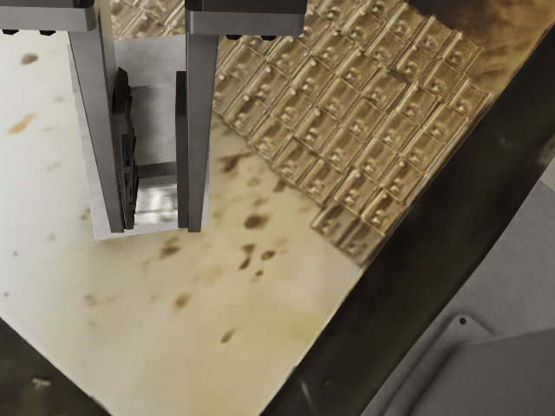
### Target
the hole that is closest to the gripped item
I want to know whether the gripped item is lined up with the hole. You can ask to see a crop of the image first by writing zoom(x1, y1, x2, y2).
zoom(100, 110, 210, 220)
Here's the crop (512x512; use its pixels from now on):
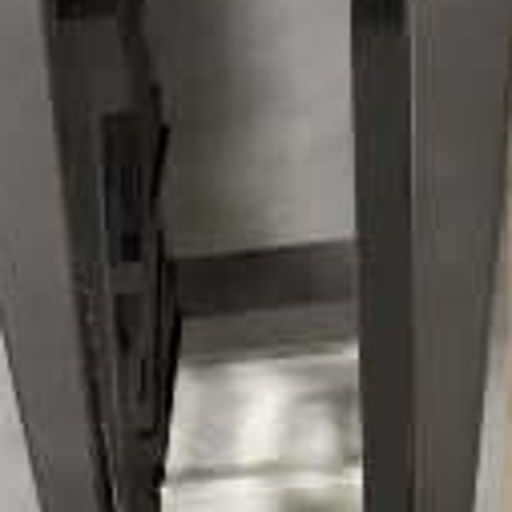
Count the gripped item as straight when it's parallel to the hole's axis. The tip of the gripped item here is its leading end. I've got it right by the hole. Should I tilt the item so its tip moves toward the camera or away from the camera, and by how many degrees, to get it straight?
Tip toward the camera, 2°
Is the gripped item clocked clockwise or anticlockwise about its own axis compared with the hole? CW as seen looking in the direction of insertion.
anticlockwise
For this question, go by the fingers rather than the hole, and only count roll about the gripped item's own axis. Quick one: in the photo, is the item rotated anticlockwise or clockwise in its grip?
It's rotated anticlockwise in its grip.
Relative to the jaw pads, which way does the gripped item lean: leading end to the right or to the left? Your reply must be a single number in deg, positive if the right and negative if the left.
0
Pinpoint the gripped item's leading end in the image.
[268, 366]
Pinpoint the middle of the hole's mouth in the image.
[250, 281]
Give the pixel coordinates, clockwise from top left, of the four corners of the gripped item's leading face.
[146, 354], [378, 332], [388, 377], [160, 399]
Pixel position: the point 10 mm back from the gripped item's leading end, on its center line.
[263, 476]
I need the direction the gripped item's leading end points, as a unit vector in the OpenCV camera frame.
[-0.07, -0.75, 0.66]
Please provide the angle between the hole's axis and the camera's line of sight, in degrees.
47°
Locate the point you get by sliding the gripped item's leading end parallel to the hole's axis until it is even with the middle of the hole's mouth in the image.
[251, 281]
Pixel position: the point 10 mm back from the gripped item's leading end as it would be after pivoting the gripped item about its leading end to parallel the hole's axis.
[290, 476]
